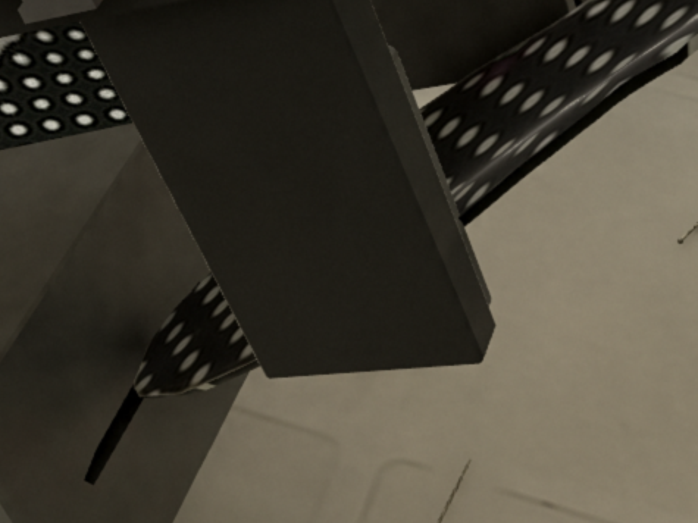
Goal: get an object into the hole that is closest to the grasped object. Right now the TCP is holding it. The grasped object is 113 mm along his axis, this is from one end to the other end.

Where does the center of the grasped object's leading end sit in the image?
(149, 351)
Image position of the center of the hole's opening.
(146, 377)
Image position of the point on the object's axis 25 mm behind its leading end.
(255, 285)
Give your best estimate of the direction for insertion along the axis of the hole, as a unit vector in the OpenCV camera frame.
[-0.82, 0.09, 0.56]
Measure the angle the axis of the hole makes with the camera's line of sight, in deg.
56
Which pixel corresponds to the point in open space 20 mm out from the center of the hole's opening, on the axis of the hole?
(258, 365)
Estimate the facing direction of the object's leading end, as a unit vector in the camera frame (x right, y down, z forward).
[-0.60, 0.37, 0.71]
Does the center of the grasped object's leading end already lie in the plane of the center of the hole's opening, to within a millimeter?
yes
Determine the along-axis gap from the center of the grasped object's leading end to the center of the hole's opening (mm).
0.7
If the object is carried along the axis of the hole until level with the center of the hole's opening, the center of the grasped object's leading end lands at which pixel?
(145, 352)
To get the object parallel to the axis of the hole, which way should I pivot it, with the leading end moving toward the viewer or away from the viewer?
toward
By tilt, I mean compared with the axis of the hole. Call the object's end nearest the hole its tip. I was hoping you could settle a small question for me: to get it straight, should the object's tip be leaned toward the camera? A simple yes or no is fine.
Yes
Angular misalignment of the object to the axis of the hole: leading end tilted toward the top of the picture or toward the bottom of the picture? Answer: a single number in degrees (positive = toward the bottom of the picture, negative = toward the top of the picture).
+18
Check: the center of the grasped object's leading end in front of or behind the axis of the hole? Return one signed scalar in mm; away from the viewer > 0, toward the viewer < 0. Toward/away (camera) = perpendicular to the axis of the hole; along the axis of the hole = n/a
+0.5
